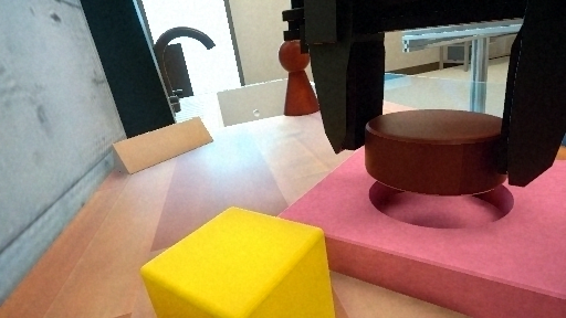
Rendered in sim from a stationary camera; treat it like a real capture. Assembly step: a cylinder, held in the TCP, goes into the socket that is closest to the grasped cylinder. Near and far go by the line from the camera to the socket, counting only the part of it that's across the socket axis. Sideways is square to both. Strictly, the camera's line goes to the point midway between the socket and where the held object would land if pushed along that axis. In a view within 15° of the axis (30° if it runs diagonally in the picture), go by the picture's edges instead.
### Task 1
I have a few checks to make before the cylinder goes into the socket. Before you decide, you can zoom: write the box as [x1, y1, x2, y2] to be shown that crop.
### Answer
[306, 58, 566, 318]
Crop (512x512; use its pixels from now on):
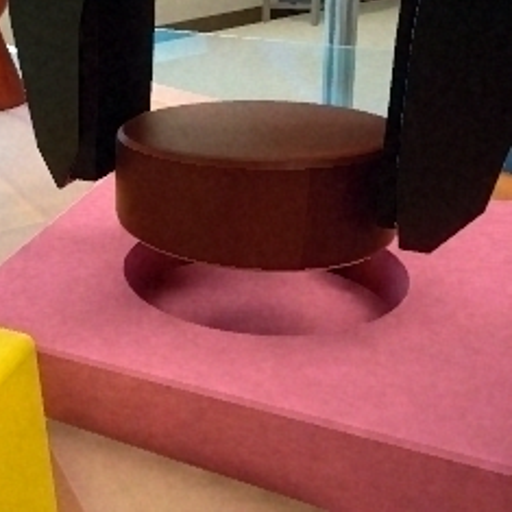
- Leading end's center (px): (244, 220)
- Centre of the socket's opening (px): (253, 264)
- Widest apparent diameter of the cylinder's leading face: 278 px
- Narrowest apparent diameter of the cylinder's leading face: 93 px
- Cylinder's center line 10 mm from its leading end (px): (248, 163)
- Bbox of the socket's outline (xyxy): [123, 214, 409, 335]
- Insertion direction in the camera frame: [0.16, 0.93, 0.34]
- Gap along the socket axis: 8.8 mm
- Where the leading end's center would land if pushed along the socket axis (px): (244, 267)
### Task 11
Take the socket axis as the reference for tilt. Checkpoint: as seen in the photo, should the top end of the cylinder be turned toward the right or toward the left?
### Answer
left
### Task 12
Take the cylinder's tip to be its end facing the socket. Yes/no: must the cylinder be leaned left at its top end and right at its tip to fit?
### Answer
yes
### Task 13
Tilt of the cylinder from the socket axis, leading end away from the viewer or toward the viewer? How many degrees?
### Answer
2.3° toward
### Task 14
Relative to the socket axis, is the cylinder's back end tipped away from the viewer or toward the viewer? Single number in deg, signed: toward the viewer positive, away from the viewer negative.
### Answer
-2.3
